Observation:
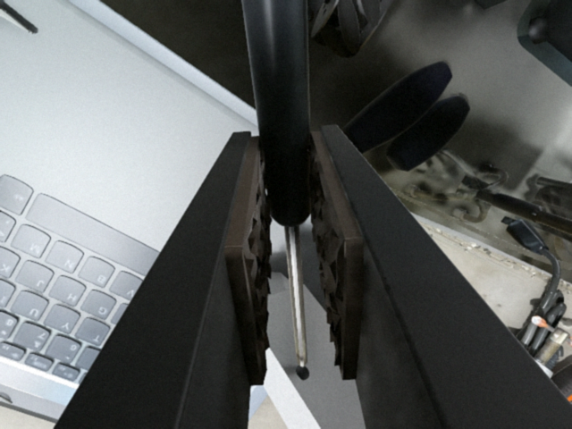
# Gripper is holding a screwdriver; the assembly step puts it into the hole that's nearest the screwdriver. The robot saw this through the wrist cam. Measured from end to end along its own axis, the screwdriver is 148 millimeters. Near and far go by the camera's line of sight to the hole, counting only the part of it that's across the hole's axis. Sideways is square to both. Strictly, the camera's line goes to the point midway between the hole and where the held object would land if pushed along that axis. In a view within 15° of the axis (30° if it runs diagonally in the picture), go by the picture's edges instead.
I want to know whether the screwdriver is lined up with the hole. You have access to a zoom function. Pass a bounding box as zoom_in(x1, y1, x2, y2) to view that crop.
zoom_in(270, 280, 380, 390)
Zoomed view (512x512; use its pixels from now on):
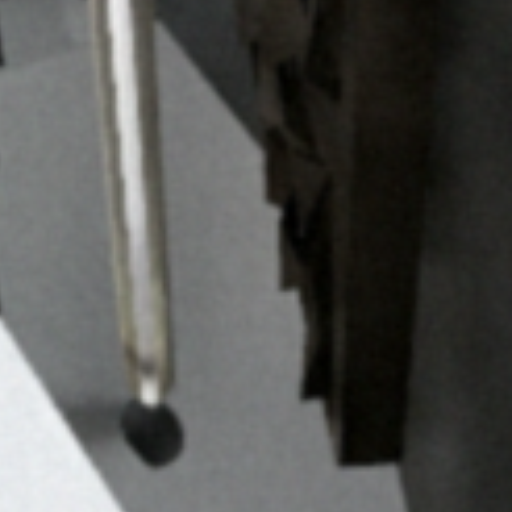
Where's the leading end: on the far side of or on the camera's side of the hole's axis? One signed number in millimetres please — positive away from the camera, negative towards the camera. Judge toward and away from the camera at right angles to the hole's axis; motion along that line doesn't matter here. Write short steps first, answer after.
Leading end at [152, 409], hole at [152, 432]
Gap along the axis ≈ 0.2 mm
Pushed straight in, it lands at [152, 410]
Its miss has a component of 15.1 px away from the camera
Scale that way ≈ 9.67 px/mm
Offset = 15.1 / 9.67 = 1.6 mm
So: 1.6
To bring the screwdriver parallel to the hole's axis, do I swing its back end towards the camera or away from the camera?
away
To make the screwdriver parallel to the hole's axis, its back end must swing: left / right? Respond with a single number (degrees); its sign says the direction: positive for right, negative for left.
20
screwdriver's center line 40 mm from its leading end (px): [128, 95]
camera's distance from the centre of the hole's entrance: 14.4 cm
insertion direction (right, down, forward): [-0.39, 0.76, 0.52]
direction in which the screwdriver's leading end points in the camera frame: [0.07, 0.81, 0.59]
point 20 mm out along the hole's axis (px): [261, 296]
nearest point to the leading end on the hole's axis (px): [153, 431]
